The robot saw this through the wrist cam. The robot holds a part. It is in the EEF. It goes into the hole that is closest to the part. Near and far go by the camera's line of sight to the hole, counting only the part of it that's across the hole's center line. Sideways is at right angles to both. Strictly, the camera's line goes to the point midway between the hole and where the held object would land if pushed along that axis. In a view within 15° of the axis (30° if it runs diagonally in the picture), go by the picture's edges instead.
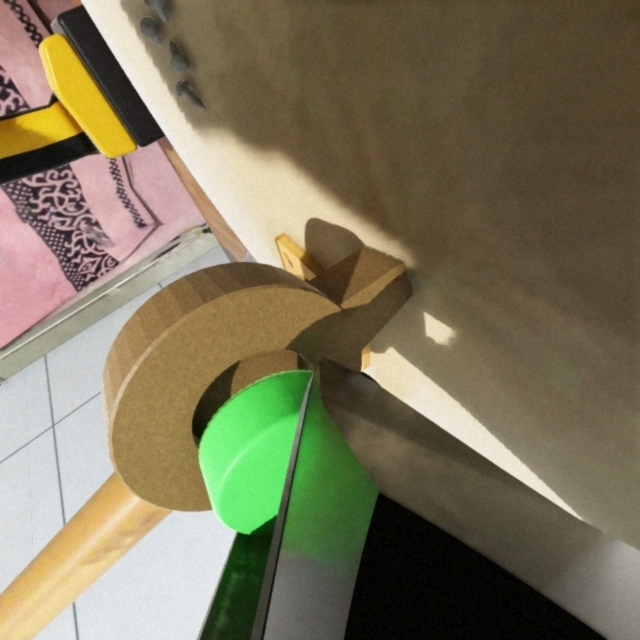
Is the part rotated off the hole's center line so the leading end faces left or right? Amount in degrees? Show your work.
Leading end at x=277, y=433
10 mm back along its center line: x=297, y=469
If it were straight, that would be at x=301, y=466
The difference has a component of 5.0 px left
At about 5.37 px/mm, that's 5.0 / 5.37 = 0.9 mm
Its rear end leans asin(0.9 / 10) = 5° that way, so its leading end points right
So: right, 5°
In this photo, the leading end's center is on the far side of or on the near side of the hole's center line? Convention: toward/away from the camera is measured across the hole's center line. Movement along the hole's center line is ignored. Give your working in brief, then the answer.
Leading end at x=277, y=433, hole at x=261, y=409
Gap along the axis ≈ 13.7 mm
Pushed straight in, it lands at x=252, y=397
Its miss has a component of 14.7 px to the near side
Scale that way ≈ 2.81 px/mm
Offset = 14.7 / 2.81 = 5.2 mm
So: near side
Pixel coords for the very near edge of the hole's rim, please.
x=230, y=365
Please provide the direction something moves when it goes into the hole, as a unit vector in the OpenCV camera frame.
[-0.54, -0.41, 0.73]
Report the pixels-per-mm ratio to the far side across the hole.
2.7
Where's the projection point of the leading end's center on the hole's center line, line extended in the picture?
x=286, y=445
